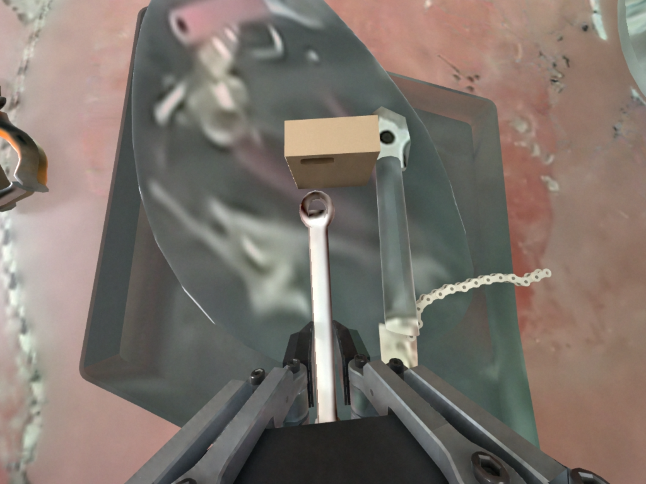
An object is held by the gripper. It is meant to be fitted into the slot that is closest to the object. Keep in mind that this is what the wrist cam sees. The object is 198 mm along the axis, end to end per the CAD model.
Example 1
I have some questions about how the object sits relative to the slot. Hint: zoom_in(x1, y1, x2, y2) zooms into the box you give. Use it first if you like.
zoom_in(210, 90, 450, 330)
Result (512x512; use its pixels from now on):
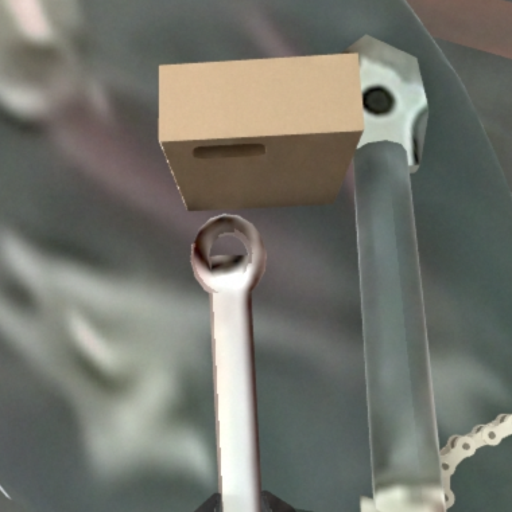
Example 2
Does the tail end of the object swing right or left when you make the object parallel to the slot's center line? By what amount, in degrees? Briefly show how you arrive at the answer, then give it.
Leading end at [225, 213]
50 mm back along its center line: [232, 357]
If it were straight, that would be at [229, 358]
The difference has a component of 3.1 px right
At about 2.98 px/mm, that's 3.1 / 2.98 = 1.0 mm
Its tail end leans asin(1.0 / 50) = 1° that way, so its leading end points left
So: Left, 1 degree
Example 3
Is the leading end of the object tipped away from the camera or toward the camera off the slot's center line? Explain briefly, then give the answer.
If it were straight, the object would be seen about 65° from end-on
It's seen about 74° from end-on
Its tail end leans 74 - 65 = 9° away from the camera, so its leading end points toward the camera
So: Toward
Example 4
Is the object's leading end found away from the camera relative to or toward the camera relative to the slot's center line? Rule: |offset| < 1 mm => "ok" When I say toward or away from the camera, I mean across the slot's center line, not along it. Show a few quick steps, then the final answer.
Leading end at [225, 213], slot at [229, 151]
Gap along the axis ≈ 25.9 mm
Pushed straight in, it lands at [223, 145]
Its miss has a component of 5.9 px toward the camera
Scale that way ≈ 1.64 px/mm
Offset = 5.9 / 1.64 = 3.6 mm
So: Toward
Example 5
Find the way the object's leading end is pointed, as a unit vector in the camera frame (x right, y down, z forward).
[-0.05, -1.00, 0.01]
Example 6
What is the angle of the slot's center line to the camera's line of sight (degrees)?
57 degrees
